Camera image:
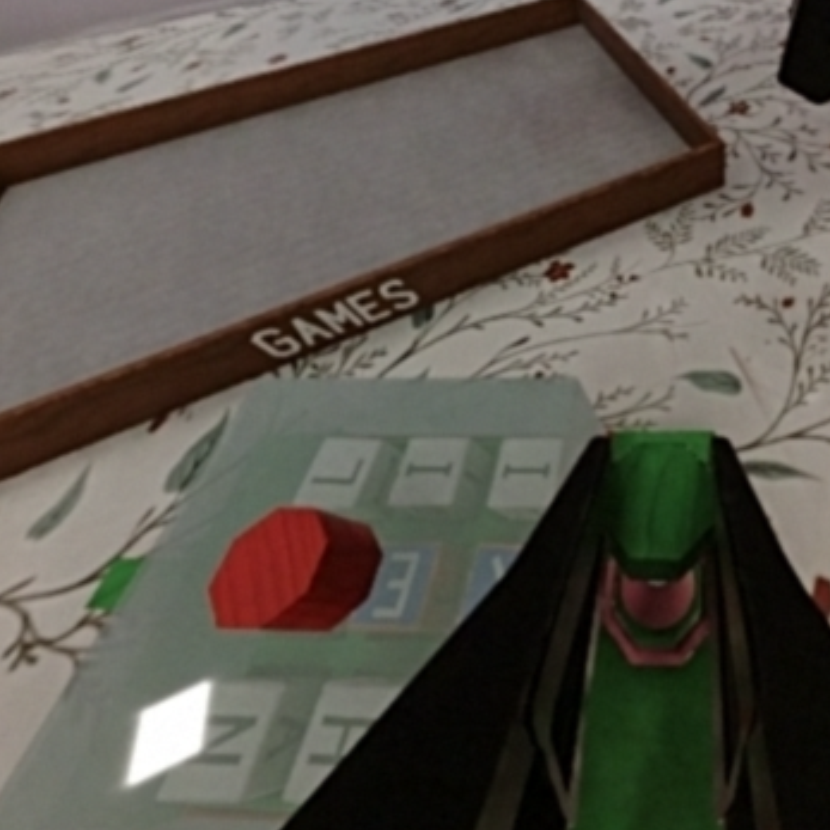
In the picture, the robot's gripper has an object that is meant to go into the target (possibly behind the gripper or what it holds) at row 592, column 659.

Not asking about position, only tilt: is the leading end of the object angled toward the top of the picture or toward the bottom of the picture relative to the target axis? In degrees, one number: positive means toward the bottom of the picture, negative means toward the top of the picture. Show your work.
Leading end at [657, 598]
50 mm back along its center line: [658, 524]
If it were straight, that would be at [632, 581]
The difference has a component of 57.4 px toward the top of the picture
At about 5.83 px/mm, that's 57.4 / 5.83 = 9.8 mm
Its rear end leans asin(9.8 / 50) = 11° that way, so its leading end points toward the bottom of the picture
Final answer: +11
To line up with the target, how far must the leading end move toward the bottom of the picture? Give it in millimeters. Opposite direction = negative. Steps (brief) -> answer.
Leading end at [657, 598], target at [659, 592]
Gap along the axis ≈ 7.0 mm
Pushed straight in, it lands at [660, 600]
Its miss has a component of 8.1 px toward the bottom of the picture
Scale that way ≈ 4.25 px/mm
Offset = 8.1 / 4.25 = 1.9 mm
Final answer: -1.9
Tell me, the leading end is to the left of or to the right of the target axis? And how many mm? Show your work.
Leading end at [657, 598], target at [659, 592]
Gap along the axis ≈ 7.0 mm
Pushed straight in, it lands at [660, 600]
Its miss has a component of 1.4 px to the right
Scale that way ≈ 3.46 px/mm
Offset = 1.4 / 3.46 = 0.4 mm
Final answer: 0.4 mm right
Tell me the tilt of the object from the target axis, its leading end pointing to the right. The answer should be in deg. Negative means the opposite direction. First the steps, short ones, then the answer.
Leading end at [657, 598]
50 mm back along its center line: [658, 524]
If it were straight, that would be at [632, 581]
The difference has a component of 22.3 px to the right
At about 4.99 px/mm, that's 22.3 / 4.99 = 4.5 mm
Its rear end leans asin(4.5 / 50) = 5° that way, so its leading end points to the left
Final answer: -5
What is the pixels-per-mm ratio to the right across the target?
3.4
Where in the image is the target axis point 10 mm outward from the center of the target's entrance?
[655, 589]
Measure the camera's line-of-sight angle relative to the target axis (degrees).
7
